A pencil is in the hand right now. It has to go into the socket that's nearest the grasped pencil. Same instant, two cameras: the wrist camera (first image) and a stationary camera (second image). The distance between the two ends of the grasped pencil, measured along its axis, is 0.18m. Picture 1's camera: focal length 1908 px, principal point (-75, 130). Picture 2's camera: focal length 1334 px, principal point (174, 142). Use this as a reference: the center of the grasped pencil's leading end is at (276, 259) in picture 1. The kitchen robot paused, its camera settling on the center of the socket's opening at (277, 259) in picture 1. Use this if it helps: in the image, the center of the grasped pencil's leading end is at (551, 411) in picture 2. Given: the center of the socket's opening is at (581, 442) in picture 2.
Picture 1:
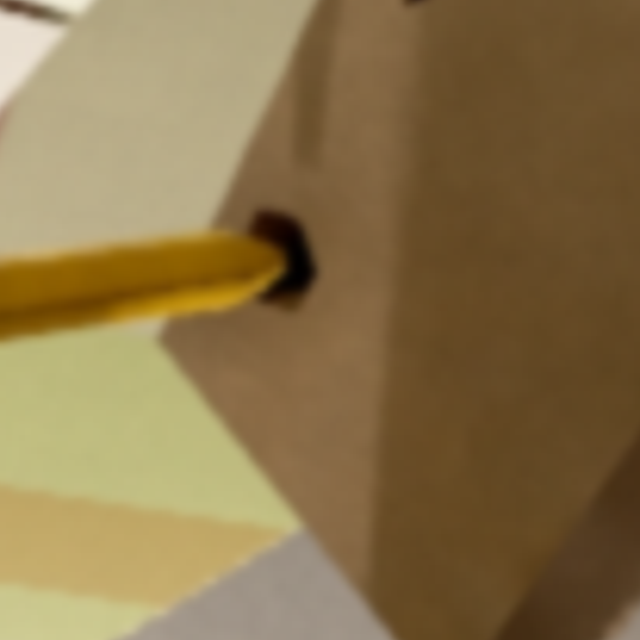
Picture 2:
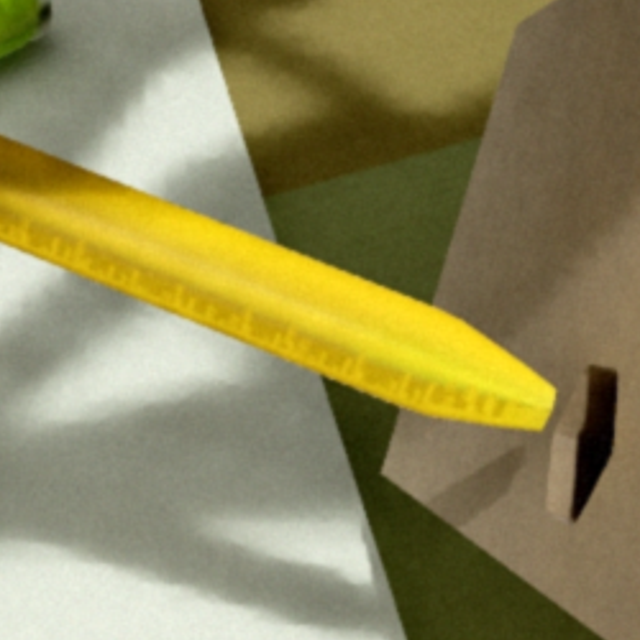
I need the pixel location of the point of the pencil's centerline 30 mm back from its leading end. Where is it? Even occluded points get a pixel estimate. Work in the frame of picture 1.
(69, 288)

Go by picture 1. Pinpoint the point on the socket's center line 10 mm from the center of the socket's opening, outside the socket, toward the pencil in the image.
(204, 273)

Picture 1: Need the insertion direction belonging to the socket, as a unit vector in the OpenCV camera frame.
[0.84, -0.10, 0.53]

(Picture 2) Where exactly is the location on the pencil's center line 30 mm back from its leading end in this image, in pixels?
(137, 244)

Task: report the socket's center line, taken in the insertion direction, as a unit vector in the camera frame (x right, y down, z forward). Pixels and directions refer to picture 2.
[0.95, 0.31, 0.00]

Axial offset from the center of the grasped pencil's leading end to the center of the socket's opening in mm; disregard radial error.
1.9 mm

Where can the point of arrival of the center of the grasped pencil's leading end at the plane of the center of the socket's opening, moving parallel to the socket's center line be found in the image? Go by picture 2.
(578, 420)

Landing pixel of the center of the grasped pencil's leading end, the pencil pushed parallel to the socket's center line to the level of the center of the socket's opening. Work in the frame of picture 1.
(290, 257)

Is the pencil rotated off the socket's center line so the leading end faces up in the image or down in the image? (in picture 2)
Down

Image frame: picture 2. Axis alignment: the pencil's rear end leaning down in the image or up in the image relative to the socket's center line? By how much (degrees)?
Up, 4°

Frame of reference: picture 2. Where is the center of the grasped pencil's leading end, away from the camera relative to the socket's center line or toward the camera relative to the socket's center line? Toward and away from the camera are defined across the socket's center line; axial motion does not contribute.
Away

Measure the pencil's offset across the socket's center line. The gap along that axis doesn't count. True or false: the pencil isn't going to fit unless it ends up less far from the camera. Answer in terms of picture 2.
True

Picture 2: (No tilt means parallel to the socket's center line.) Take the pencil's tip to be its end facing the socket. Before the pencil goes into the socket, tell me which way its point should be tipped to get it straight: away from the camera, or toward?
Away

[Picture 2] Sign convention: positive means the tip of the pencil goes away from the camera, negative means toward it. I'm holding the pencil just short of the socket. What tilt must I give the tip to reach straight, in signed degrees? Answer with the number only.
8
